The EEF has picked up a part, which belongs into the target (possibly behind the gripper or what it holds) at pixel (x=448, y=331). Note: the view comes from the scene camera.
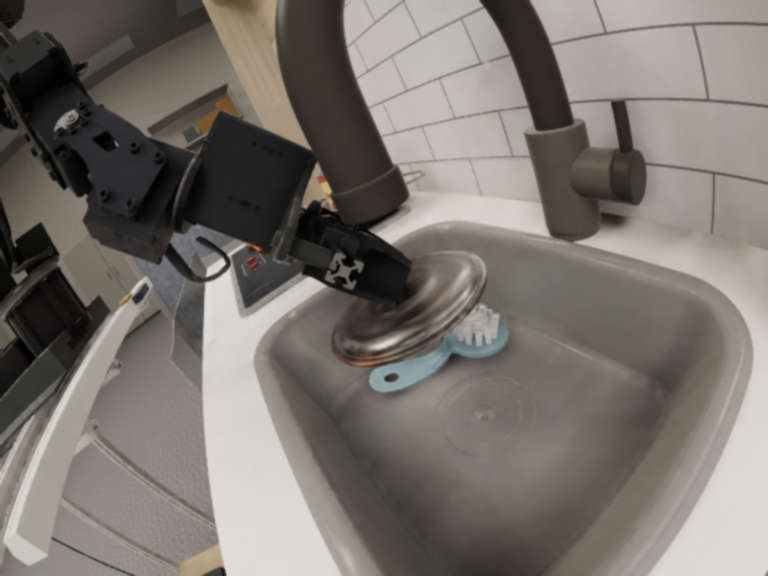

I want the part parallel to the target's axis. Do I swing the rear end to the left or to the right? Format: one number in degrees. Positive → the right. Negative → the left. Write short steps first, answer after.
Bottom at [405, 302]
10 mm back along its center line: [396, 287]
If it were straight, that would be at [398, 287]
The difference has a component of 2.1 px to the left
At about 1.97 px/mm, that's 2.1 / 1.97 = 1.1 mm
Its rear end leans asin(1.1 / 10) = 6° that way, so its bottom points to the right
So: +6

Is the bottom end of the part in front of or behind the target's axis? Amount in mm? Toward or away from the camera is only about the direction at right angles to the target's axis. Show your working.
Bottom at [405, 302], target at [448, 331]
Gap along the axis ≈ 6.2 mm
Pushed straight in, it lands at [409, 311]
Its miss has a component of 33.9 px away from the viewer
Scale that way ≈ 1.19 px/mm
Offset = 33.9 / 1.19 = 28.5 mm
So: Behind, 28.5 mm

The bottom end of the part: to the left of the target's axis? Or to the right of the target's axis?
Left

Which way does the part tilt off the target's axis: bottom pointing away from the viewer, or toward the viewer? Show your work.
If it were straight, the part would be seen about 58° from end-on
It's seen about 64° from end-on
Its rear end leans 64 - 58 = 6° away from the viewer, so its bottom points toward the viewer
So: Toward
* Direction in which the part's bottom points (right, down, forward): [0.49, 0.78, 0.38]
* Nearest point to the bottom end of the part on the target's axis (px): [444, 321]
